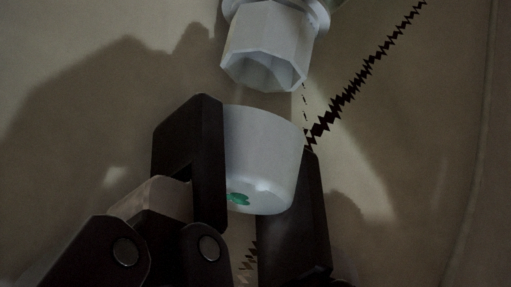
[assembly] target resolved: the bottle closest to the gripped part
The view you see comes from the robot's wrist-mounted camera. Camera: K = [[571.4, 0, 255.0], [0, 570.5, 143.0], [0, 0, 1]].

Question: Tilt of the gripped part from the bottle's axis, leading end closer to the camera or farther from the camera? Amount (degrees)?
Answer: 0 degrees
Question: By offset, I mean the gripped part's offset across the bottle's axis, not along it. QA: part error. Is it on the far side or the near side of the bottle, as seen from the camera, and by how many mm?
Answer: Far side, 2.5 mm
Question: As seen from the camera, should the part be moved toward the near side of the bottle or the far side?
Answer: near
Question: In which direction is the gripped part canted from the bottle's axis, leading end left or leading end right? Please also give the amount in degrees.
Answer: 0 degrees
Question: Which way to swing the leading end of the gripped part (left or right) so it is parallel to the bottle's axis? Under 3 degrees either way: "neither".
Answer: neither
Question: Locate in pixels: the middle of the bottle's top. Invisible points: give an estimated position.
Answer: [262, 71]
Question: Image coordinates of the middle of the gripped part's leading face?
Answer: [250, 131]
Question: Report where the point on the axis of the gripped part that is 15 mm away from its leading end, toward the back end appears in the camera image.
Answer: [238, 182]
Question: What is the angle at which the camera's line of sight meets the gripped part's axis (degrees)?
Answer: 67 degrees
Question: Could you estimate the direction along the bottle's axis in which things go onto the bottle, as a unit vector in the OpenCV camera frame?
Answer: [0.21, -0.90, 0.38]
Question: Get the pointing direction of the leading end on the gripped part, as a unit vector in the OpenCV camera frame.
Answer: [0.21, -0.90, 0.38]
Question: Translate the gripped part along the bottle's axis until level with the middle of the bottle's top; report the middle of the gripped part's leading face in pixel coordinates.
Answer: [263, 76]
